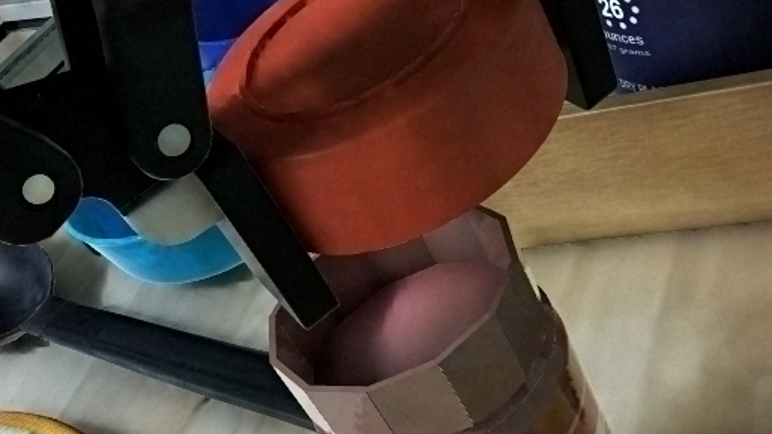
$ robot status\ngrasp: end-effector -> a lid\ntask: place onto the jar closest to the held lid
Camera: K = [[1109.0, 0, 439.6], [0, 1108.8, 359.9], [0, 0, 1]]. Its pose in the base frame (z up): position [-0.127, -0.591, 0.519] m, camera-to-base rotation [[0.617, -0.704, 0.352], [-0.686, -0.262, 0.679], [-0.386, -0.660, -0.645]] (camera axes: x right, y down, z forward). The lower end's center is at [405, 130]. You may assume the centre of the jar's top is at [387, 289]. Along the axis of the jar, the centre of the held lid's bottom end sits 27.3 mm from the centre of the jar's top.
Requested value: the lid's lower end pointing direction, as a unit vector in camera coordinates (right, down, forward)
[0.39, 0.61, 0.69]
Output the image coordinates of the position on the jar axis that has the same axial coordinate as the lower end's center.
[321, 176]
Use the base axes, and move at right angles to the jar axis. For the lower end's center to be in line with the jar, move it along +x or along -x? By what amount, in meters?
-x, 0.0141 m
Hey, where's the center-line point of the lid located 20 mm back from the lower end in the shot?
[353, 34]
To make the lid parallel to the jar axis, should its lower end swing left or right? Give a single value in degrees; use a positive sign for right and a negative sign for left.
-1
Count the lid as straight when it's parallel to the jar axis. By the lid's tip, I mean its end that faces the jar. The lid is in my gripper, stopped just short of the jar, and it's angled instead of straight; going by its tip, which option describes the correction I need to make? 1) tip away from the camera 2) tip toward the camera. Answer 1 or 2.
2
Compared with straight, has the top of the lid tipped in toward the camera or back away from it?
It has tipped 3 degrees in toward the camera.
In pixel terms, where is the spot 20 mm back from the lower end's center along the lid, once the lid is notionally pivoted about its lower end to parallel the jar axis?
[354, 30]
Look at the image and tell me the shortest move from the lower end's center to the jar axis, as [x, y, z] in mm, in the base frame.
[-14.1, 8.4, 0.0]
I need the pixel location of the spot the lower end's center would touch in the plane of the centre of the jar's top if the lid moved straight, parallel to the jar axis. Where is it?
[465, 247]
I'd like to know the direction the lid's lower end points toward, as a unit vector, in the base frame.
[0.05, 0.04, -1.00]
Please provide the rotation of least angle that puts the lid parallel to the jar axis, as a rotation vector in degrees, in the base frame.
[-2, 3, 0]
